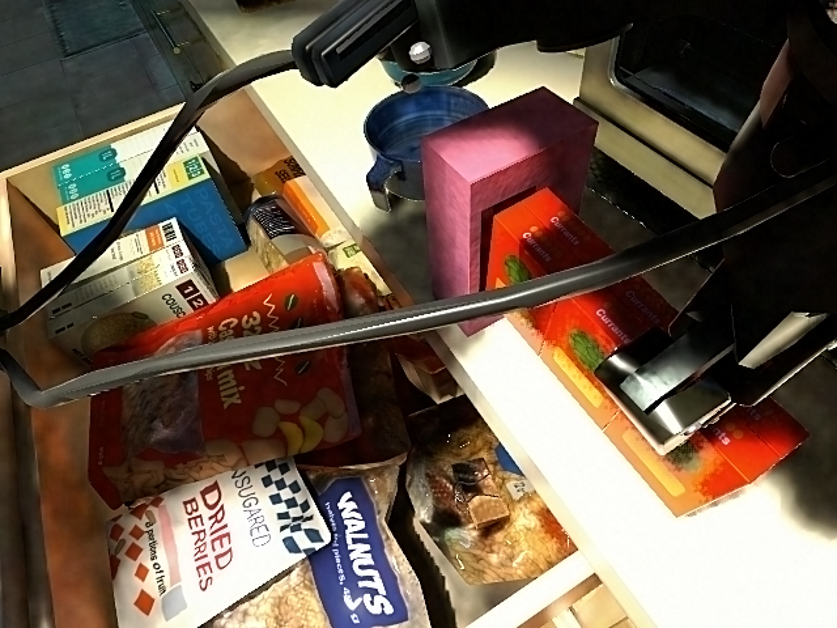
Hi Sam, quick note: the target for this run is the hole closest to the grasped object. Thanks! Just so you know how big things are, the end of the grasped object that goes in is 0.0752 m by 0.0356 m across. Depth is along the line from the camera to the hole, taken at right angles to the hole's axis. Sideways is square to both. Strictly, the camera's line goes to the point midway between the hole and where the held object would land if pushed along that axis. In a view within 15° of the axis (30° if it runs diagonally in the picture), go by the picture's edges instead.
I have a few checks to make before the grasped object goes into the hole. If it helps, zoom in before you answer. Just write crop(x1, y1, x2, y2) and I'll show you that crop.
crop(327, 30, 837, 540)
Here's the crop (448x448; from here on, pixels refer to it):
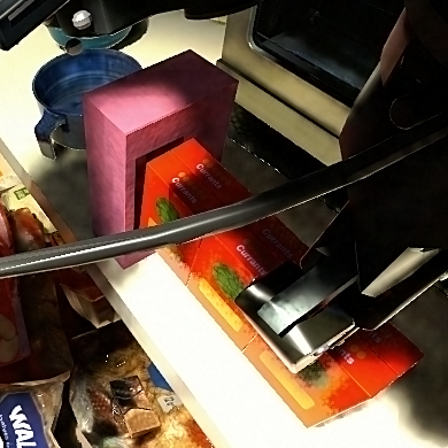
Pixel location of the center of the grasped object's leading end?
(163, 188)
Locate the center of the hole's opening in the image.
(156, 190)
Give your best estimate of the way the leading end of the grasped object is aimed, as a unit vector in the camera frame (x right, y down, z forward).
[-0.54, -0.72, 0.45]
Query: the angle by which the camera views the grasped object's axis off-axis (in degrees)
64 deg
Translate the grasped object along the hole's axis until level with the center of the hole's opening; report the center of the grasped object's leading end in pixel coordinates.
(158, 183)
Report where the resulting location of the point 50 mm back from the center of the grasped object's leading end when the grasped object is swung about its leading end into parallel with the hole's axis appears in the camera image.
(213, 236)
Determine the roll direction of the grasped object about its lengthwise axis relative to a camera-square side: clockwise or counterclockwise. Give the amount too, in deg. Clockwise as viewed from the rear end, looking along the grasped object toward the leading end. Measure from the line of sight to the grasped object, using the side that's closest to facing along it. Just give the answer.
clockwise, 29 deg
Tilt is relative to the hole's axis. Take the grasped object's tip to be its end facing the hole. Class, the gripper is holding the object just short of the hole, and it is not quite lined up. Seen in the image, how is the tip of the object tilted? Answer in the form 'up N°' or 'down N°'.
up 3°
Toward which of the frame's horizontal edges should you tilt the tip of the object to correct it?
Toward the bottom edge
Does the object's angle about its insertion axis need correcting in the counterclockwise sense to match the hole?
No.
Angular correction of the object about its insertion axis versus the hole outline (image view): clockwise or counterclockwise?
clockwise
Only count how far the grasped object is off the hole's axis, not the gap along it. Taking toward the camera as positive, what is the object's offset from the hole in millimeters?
4 mm
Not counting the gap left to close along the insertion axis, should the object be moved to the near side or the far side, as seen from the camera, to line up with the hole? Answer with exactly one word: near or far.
far
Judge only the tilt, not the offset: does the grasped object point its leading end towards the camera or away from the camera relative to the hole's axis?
towards
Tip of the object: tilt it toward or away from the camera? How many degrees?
Away, 6°
